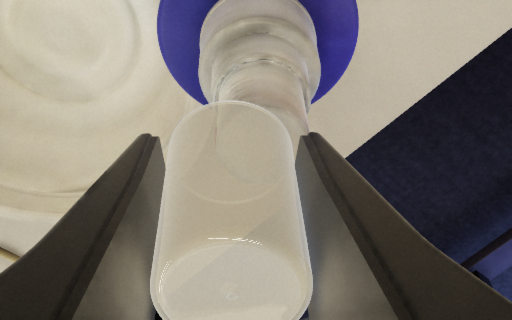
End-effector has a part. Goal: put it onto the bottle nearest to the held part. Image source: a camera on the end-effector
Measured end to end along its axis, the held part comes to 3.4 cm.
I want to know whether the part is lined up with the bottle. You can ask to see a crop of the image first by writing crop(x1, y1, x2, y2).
crop(60, 30, 350, 320)
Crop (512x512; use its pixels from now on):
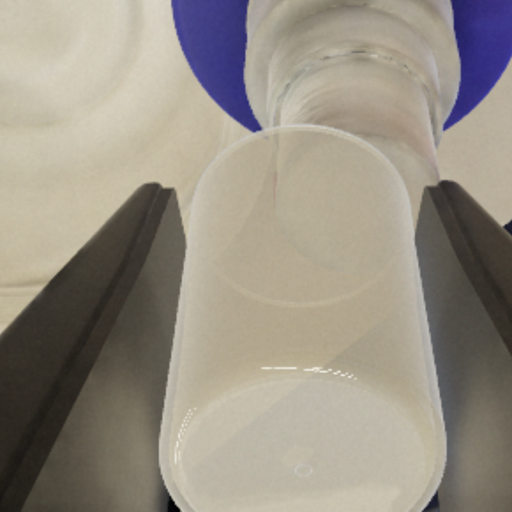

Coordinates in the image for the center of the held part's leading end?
(301, 220)

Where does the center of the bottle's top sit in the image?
(359, 211)

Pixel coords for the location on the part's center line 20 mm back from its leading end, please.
(302, 350)

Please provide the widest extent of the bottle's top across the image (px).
167 px

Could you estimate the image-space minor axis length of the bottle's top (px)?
138 px

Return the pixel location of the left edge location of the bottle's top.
(274, 213)

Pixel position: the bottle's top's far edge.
(359, 278)

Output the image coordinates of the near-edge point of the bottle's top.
(359, 137)

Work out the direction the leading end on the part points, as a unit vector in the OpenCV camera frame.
[-0.04, -0.56, 0.83]

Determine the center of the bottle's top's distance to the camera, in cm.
10.7 cm

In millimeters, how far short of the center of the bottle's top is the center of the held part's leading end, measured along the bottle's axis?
1.6 mm

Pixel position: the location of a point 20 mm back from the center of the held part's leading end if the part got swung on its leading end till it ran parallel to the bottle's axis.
(299, 355)

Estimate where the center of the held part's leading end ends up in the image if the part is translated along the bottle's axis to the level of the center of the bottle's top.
(301, 211)

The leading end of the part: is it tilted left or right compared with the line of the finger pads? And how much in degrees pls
0°

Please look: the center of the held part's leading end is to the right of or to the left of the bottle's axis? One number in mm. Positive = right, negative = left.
-5.9

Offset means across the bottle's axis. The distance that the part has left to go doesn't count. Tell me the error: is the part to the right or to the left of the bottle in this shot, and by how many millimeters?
To the left, 5.9 millimeters

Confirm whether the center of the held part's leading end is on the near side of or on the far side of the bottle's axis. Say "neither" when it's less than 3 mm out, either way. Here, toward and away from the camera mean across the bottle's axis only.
neither

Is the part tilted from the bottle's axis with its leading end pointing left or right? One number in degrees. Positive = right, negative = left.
-1

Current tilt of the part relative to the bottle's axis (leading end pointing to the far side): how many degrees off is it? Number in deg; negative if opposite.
2

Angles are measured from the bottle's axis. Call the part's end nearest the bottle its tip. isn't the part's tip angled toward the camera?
no
